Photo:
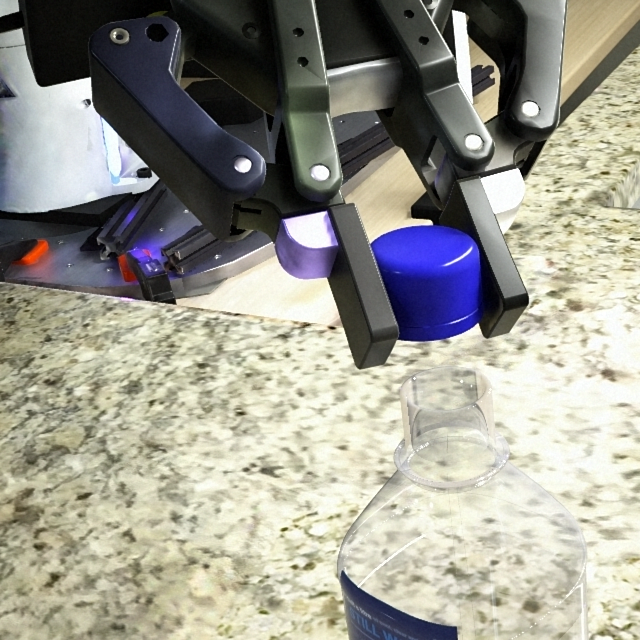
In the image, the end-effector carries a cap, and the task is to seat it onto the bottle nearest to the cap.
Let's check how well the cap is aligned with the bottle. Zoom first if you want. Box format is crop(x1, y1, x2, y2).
crop(280, 170, 590, 480)
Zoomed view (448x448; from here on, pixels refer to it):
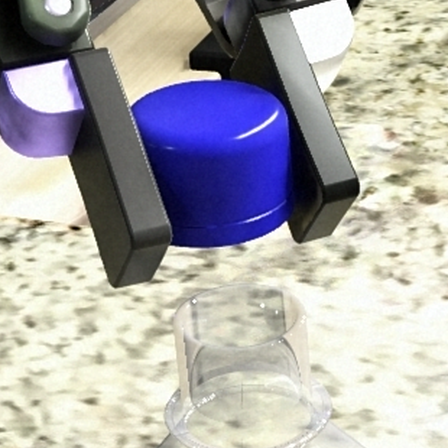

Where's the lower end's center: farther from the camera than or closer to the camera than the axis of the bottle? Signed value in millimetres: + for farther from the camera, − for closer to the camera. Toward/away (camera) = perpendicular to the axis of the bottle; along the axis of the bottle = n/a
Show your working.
Lower end at (209, 209), bottle at (239, 316)
Gap along the axis ≈ 28.6 mm
Pushed straight on, it lands at (222, 346)
Its miss has a component of 28.5 px closer to the camera
Scale that way ≈ 2.77 px/mm
Offset = 28.5 / 2.77 = 10.3 mm
=> -10.3

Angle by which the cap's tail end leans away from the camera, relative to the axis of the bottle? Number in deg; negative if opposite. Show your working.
If it were straight, the cap would be seen about 63° from end-on
It's seen about 63° from end-on
Its tail end leans 63 - 63 = 0°
=> 0

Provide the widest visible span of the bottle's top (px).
134

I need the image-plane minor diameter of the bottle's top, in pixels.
68

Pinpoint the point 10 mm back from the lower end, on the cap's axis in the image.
(205, 158)

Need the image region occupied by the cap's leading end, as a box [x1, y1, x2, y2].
[124, 172, 294, 249]

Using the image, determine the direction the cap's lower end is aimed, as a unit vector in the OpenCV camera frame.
[0.09, 0.89, 0.45]

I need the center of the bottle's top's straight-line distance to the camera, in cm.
34.3 cm

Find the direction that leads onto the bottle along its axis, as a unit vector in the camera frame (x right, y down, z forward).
[0.12, 0.88, 0.45]

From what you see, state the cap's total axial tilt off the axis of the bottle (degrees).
2
